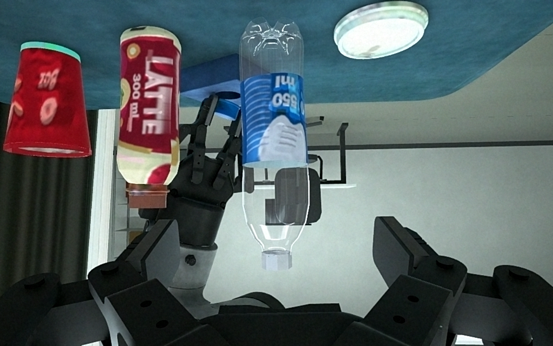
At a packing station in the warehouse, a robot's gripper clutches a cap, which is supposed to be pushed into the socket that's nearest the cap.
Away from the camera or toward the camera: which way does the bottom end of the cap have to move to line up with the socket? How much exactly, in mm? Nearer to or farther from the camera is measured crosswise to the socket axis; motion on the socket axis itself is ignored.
Unclear from this view: probably between 9.0 mm toward and 8.0 mm away. I'd look again from closer, or from another side.
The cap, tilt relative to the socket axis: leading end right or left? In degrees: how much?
Right, 18 degrees
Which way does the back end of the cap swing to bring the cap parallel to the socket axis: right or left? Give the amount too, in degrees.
Right, 18 degrees
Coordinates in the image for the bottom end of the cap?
x=228, y=102
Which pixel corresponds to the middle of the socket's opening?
x=228, y=95
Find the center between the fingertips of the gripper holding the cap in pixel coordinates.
x=226, y=107
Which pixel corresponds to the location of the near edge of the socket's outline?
x=228, y=91
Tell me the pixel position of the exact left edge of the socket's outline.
x=214, y=95
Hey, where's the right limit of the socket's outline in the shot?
x=241, y=95
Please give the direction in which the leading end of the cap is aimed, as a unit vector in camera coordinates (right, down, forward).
[0.30, -0.95, 0.06]
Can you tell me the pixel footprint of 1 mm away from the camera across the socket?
0.2
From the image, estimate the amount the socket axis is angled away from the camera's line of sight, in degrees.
73 degrees
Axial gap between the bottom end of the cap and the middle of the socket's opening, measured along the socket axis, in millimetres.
10.4 mm
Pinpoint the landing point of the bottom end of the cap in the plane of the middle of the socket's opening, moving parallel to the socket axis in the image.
x=228, y=94
